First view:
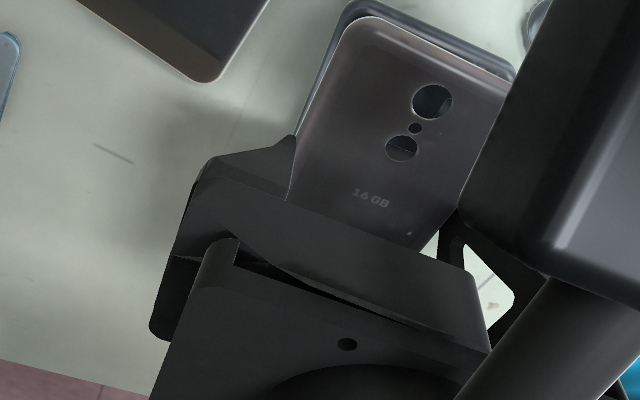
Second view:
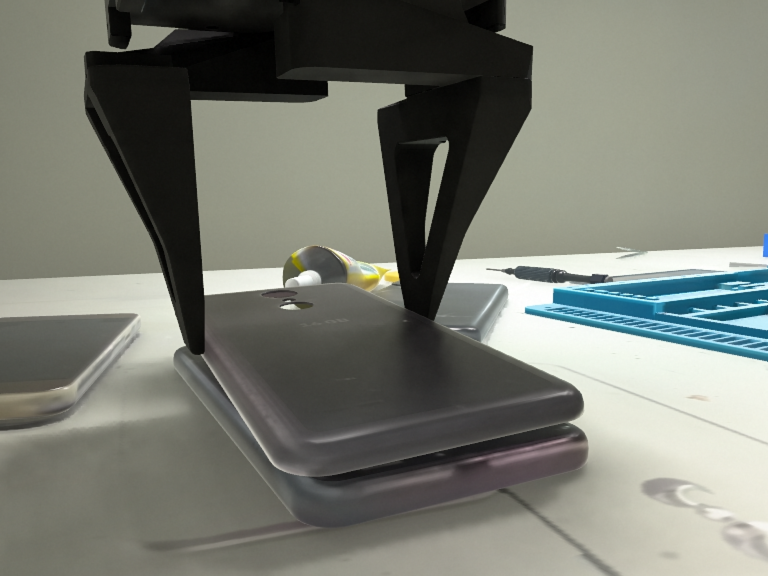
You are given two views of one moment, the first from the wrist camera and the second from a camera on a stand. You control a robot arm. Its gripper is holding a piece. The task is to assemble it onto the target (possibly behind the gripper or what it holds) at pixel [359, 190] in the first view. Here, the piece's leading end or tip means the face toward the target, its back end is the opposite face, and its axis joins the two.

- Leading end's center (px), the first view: (357, 204)
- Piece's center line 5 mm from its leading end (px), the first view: (357, 212)
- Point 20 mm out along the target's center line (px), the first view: (360, 219)
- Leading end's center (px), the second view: (331, 348)
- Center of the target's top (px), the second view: (332, 377)
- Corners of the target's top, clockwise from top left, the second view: (171, 345), (343, 328), (602, 431), (306, 496)
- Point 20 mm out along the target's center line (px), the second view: (331, 311)
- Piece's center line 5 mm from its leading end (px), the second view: (331, 331)
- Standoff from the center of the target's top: 9.2 mm
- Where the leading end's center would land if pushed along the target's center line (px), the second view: (332, 378)
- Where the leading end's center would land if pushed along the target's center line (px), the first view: (357, 191)
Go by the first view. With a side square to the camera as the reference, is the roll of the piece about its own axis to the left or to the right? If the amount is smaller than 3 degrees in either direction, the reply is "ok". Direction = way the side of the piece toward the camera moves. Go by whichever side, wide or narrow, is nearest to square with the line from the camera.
Right
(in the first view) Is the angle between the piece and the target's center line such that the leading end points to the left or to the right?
Right
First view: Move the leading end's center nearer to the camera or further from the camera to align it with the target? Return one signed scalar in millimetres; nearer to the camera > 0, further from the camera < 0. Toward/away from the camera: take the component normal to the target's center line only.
+0.4
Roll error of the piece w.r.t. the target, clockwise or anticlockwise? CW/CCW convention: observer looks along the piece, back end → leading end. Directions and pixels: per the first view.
Clockwise
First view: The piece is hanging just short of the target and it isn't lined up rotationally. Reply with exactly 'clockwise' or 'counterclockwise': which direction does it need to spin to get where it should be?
counterclockwise
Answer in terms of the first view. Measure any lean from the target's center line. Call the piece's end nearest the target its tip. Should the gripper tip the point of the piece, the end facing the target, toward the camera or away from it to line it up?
Away from it
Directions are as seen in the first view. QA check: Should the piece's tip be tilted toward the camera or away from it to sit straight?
The tip should be tilted 3° away from the camera.
